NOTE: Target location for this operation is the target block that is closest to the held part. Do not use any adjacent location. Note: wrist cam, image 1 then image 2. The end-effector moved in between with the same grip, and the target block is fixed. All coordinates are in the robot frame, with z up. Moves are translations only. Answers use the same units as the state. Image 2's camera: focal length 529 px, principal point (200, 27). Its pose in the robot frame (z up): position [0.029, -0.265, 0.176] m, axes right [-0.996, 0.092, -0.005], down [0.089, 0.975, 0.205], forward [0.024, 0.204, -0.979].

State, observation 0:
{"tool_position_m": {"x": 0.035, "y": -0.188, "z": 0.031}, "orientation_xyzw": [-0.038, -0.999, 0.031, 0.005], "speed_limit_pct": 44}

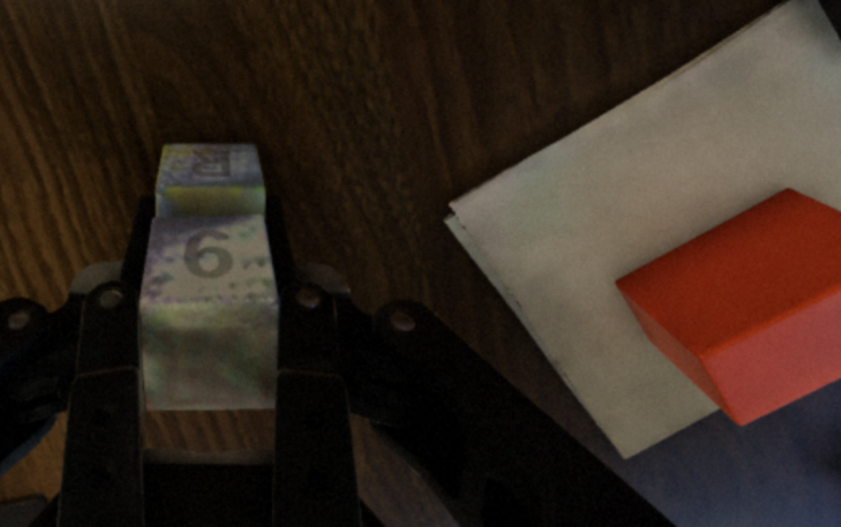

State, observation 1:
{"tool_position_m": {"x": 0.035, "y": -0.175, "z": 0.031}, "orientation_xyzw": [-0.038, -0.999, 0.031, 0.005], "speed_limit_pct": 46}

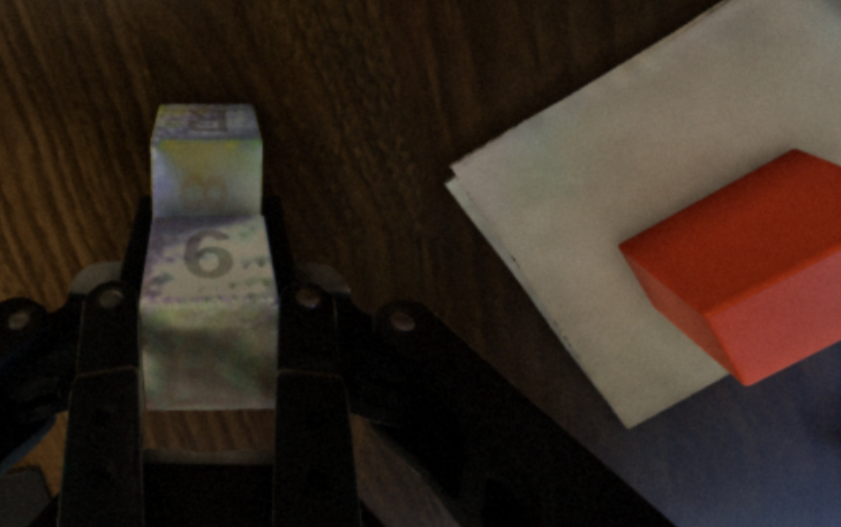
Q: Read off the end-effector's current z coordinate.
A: 0.031 m

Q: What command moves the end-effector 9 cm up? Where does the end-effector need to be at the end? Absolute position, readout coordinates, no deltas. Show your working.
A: Now at {"x": 0.035, "y": -0.175, "z": 0.031}
Move by {"x": 0.000, "y": 0.000, "z": 0.090}
x: 0.035 + 0.000 = 0.035
y: -0.175 + 0.000 = -0.175
z: 0.031 + 0.090 = 0.121
Answer: {"x": 0.035, "y": -0.175, "z": 0.121}

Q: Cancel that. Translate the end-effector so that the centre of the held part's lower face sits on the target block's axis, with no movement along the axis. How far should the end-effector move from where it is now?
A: {"x": -0.001, "y": -0.019, "z": 0.000}
